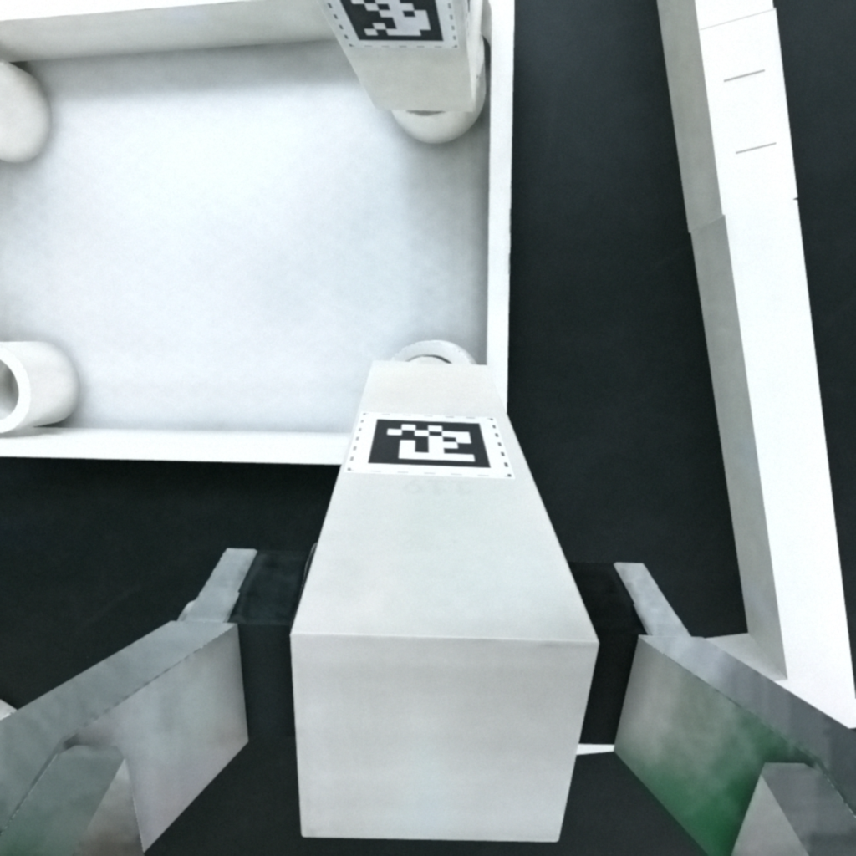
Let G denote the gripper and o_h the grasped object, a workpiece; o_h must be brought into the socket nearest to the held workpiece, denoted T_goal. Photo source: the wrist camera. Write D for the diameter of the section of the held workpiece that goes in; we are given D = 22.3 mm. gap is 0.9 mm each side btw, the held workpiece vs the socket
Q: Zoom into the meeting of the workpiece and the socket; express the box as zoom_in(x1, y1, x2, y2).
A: zoom_in(300, 300, 540, 540)
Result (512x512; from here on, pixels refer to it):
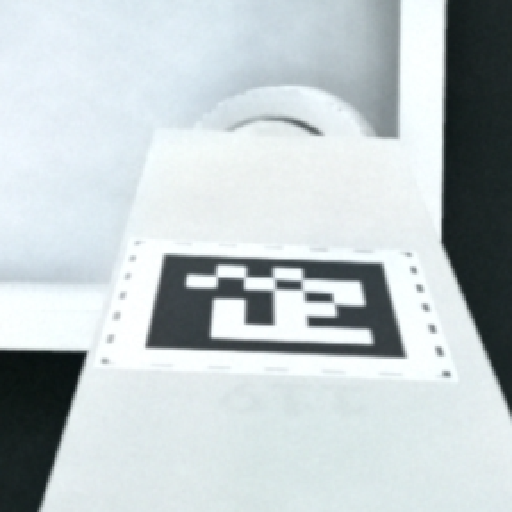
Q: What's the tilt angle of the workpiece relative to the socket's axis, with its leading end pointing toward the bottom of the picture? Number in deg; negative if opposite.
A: -13
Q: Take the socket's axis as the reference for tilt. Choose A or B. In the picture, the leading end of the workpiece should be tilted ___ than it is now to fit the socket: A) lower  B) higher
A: A
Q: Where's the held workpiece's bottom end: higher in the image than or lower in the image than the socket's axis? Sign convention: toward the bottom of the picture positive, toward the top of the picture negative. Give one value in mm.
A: -2.0
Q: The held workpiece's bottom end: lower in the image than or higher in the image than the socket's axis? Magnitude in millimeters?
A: 2.0 mm higher
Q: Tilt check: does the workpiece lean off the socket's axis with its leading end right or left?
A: left
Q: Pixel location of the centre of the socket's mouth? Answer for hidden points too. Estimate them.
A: [273, 195]
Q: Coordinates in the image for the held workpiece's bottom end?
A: [270, 185]
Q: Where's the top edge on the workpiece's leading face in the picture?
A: [270, 118]
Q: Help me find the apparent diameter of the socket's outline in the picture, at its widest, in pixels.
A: 160
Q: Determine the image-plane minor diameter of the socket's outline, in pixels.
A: 156
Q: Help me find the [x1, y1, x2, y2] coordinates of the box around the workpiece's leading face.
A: [201, 118, 338, 249]
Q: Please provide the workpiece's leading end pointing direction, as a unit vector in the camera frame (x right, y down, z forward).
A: [-0.01, -0.37, 0.93]
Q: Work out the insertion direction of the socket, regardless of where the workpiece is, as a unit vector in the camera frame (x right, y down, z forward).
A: [0.12, -0.16, 0.98]
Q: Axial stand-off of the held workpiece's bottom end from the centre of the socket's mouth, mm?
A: Can't tell exactly when looking along the axis: about 0 to 14 mm. A side view would settle it.
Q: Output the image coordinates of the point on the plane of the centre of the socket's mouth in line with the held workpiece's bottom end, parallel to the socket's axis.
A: [274, 182]
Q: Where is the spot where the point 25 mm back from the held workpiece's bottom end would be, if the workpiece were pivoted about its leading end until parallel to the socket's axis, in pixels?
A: [245, 203]
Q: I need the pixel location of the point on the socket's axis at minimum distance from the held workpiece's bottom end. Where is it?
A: [268, 199]
